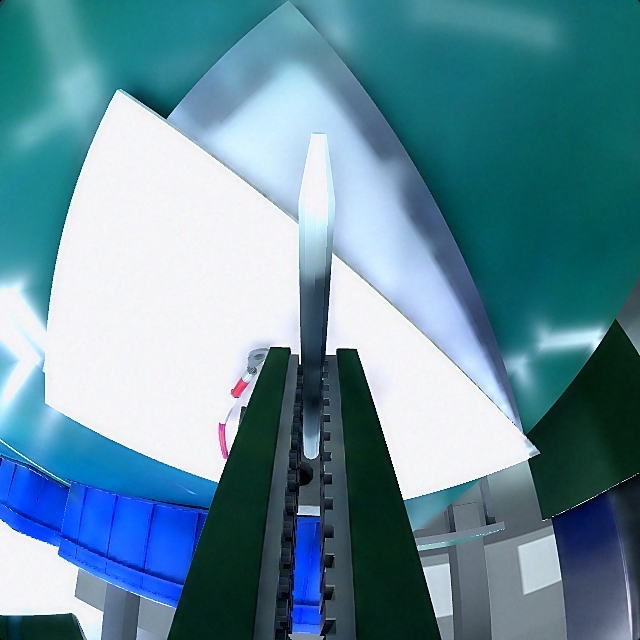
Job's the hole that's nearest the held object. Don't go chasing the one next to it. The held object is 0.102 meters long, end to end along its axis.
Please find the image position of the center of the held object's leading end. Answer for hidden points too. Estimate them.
(311, 453)
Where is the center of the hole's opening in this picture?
(299, 473)
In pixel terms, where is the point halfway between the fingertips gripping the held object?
(312, 396)
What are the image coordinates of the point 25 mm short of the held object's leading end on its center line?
(311, 423)
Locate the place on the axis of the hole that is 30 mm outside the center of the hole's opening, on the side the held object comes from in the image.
(308, 446)
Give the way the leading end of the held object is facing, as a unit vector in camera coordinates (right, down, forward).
[-0.03, 0.72, 0.69]
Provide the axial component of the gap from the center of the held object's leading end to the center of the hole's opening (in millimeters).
14.8
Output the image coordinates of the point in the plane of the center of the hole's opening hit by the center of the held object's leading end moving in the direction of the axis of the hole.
(306, 465)
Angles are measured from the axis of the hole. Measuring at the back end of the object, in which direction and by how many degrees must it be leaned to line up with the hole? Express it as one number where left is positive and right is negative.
-7°
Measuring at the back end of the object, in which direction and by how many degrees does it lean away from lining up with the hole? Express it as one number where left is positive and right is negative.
+7°
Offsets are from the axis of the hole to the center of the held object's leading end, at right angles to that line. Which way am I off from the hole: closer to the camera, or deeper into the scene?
Deeper into the scene.
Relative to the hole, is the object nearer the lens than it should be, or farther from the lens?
Farther
